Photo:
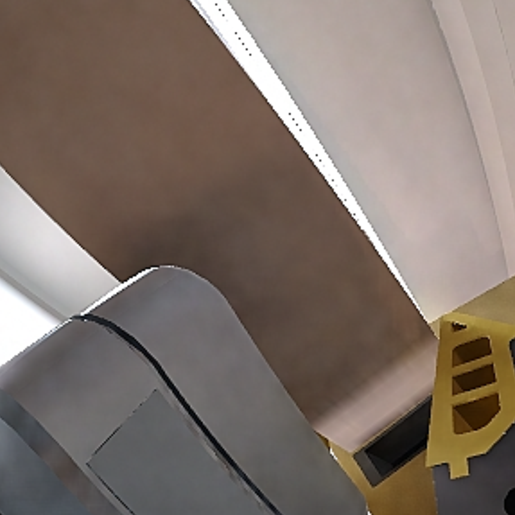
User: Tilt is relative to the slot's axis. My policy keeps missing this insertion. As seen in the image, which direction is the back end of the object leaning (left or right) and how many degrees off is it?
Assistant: Left, 7 degrees
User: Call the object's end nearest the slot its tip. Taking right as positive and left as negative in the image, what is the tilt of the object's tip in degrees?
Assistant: 7°
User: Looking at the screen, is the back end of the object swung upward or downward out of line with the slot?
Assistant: upward
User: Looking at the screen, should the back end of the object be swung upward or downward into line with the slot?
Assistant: downward
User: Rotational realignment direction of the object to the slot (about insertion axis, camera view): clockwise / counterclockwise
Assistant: counterclockwise
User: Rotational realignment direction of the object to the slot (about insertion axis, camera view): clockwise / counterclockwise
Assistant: counterclockwise
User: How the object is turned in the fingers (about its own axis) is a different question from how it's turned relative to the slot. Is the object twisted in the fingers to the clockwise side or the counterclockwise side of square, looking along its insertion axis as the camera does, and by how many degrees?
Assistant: the counterclockwise side, 26 degrees
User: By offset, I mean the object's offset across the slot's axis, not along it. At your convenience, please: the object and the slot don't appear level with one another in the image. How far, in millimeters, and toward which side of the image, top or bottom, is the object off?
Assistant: Toward the top, 5.0 mm
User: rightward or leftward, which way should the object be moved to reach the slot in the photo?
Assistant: rightward
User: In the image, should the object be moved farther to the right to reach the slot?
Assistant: Yes
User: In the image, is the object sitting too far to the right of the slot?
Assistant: No
